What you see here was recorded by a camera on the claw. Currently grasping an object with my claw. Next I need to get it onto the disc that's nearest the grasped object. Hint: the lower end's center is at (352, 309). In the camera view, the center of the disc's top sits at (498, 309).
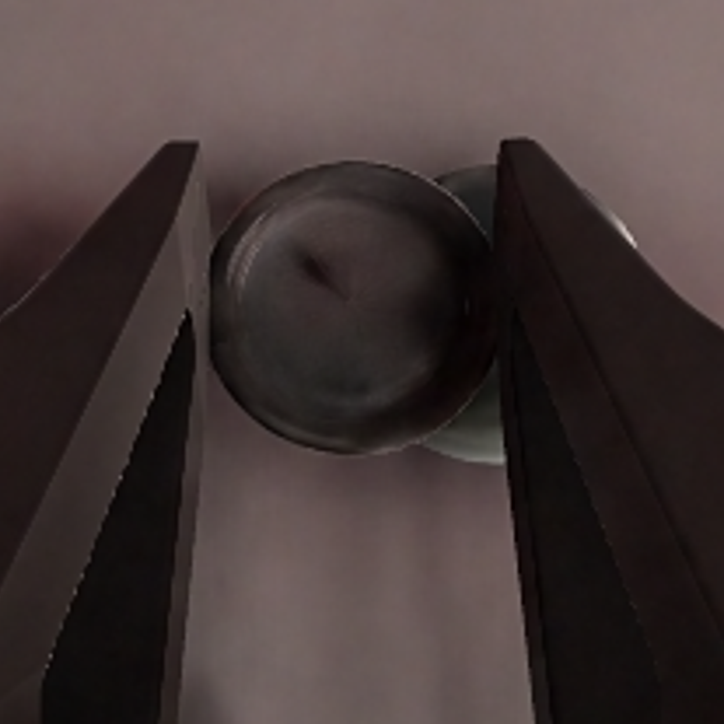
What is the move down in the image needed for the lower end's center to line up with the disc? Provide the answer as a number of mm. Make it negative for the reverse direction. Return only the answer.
-1
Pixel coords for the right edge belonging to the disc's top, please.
(652, 301)
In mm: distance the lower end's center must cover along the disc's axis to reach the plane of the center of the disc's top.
Can't tell exactly when looking along the axis: roughly 0 to 14 mm. A side view would settle it.
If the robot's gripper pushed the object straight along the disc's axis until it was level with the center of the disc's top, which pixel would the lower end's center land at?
(360, 323)
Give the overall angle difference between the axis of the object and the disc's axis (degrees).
4
